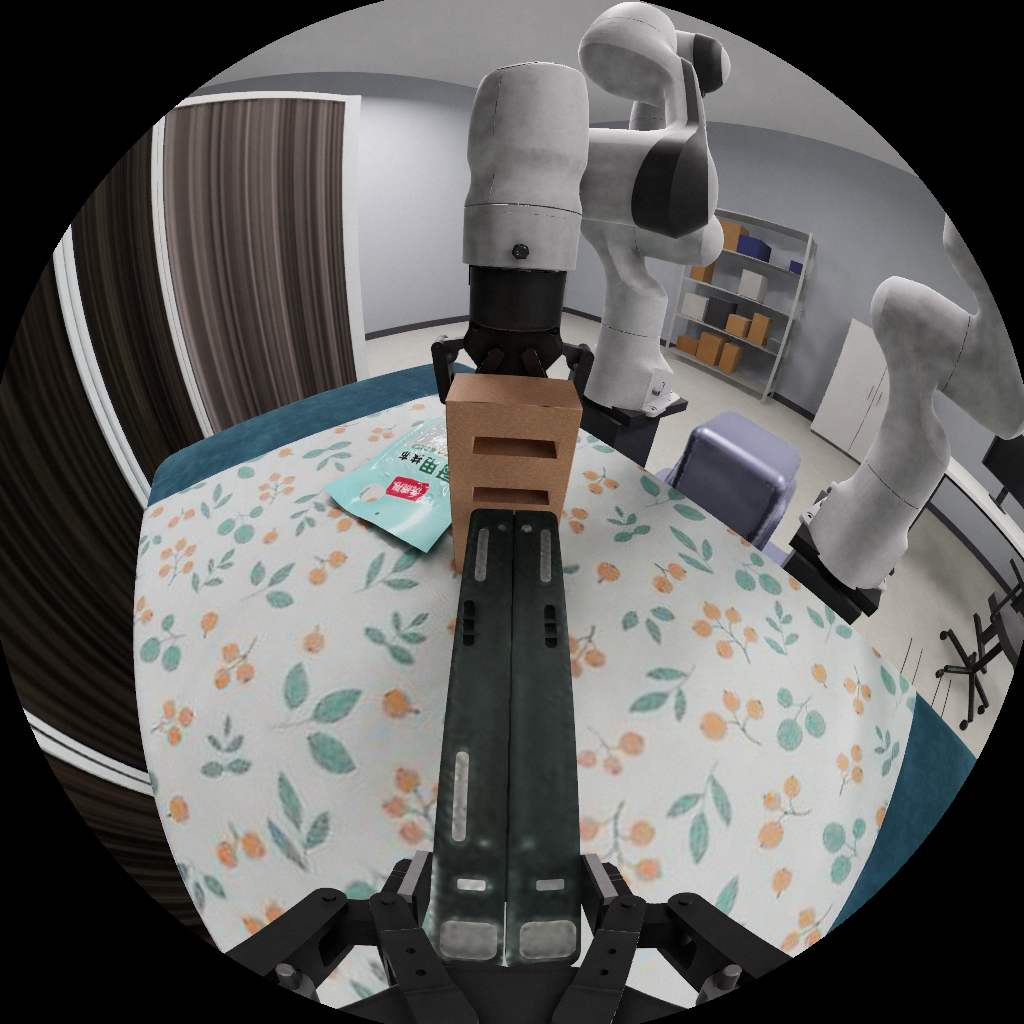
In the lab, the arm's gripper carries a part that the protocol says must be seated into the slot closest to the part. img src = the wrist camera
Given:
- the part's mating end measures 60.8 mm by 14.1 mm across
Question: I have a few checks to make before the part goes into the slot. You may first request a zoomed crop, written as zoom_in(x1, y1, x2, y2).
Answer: zoom_in(320, 400, 740, 820)
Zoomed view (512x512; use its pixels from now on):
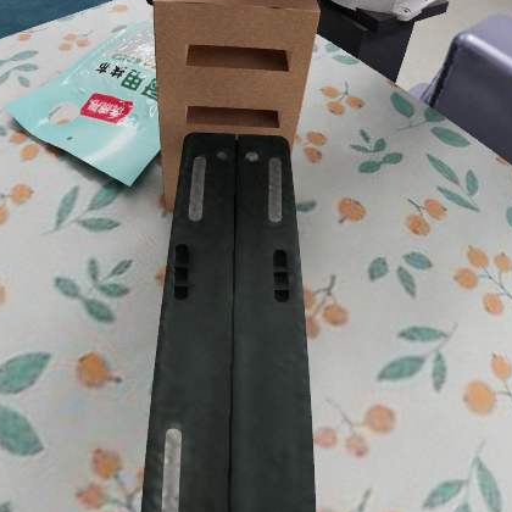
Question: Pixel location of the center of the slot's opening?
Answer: x=233, y=117
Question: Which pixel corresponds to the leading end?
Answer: x=236, y=142
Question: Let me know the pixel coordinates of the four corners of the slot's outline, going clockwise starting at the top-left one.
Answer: x=185, y=105, x=282, y=110, x=279, y=128, x=185, y=123
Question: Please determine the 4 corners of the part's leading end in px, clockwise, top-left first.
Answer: x=189, y=131, x=283, y=135, x=281, y=152, x=190, y=148
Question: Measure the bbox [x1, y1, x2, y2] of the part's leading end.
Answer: [189, 131, 283, 152]
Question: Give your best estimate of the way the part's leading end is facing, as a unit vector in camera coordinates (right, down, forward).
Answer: [0.02, -0.67, 0.74]
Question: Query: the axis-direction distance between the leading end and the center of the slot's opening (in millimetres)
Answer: 25.7
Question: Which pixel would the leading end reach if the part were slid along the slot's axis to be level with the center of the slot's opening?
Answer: x=236, y=114
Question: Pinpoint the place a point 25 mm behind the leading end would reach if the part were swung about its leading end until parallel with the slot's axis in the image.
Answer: x=236, y=173
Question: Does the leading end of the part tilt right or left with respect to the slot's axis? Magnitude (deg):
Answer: 0°
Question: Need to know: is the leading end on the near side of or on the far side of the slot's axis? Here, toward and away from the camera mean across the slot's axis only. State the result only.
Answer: near side
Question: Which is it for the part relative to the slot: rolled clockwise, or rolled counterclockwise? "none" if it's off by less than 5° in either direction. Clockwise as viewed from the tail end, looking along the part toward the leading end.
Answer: none
